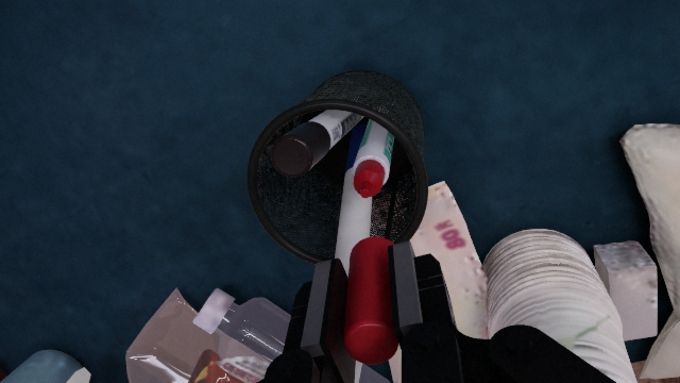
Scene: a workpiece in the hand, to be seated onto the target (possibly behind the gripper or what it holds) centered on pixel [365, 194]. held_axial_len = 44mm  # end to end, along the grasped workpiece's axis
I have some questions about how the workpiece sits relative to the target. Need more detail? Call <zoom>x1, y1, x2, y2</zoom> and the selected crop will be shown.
<zoom>270, 130, 470, 330</zoom>
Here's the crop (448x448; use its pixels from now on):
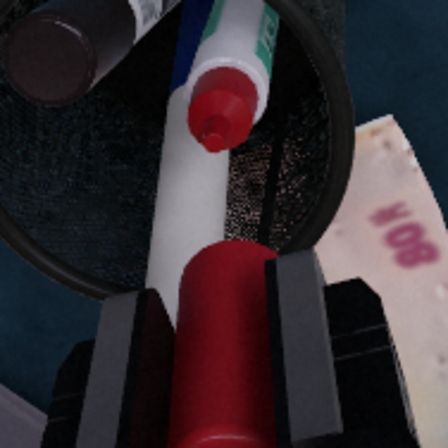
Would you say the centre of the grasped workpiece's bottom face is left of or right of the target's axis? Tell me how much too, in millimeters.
9.9 mm right
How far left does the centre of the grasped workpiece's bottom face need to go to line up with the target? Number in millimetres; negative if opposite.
9.9
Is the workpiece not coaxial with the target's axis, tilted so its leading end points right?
No
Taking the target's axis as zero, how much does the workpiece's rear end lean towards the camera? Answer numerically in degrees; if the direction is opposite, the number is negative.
2
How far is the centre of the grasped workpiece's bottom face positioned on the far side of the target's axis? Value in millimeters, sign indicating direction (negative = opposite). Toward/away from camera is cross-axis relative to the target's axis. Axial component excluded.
6.3
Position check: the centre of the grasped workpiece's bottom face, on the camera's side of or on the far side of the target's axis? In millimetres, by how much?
6.3 mm to the far side
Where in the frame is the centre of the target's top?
[213, 144]
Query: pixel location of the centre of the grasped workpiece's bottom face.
[237, 289]
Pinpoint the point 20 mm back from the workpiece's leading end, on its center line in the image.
[233, 365]
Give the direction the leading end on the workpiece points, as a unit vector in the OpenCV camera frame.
[0.09, -0.39, 0.92]
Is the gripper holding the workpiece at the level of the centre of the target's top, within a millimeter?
No
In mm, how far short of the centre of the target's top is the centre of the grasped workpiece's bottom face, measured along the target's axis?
34.6 mm
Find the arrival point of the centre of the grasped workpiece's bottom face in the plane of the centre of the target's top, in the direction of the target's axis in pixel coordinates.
[258, 188]
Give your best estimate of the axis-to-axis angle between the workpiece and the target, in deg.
5
